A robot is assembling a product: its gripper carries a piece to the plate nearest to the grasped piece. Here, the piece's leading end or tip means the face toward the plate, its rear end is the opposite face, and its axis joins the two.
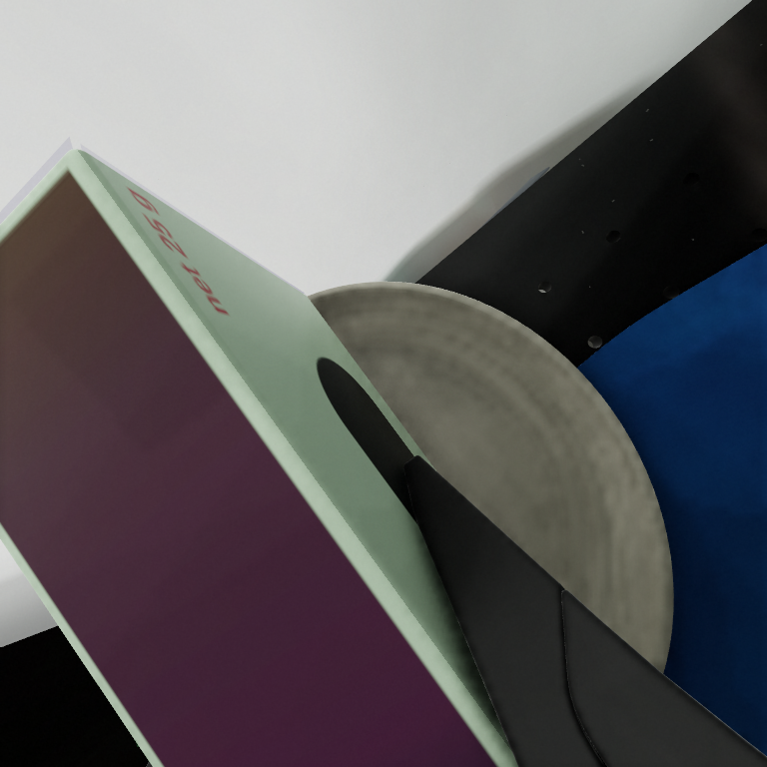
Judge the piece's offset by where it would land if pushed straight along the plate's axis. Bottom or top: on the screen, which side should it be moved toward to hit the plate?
bottom
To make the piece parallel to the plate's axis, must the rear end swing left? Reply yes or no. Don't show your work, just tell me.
Yes
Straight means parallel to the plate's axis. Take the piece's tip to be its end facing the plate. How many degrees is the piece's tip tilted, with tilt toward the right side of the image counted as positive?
-12°
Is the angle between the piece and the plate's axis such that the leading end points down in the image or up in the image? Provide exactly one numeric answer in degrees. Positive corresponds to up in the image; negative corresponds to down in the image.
5
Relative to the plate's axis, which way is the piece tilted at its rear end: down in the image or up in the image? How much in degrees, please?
5° down
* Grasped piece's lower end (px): (367, 472)
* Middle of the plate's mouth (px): (352, 529)
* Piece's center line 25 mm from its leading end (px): (348, 510)
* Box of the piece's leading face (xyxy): [222, 293, 527, 650]
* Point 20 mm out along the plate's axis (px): (326, 556)
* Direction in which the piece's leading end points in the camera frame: [0.12, -0.05, 0.99]
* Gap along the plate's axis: 17 mm
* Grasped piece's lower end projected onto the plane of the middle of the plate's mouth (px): (384, 461)
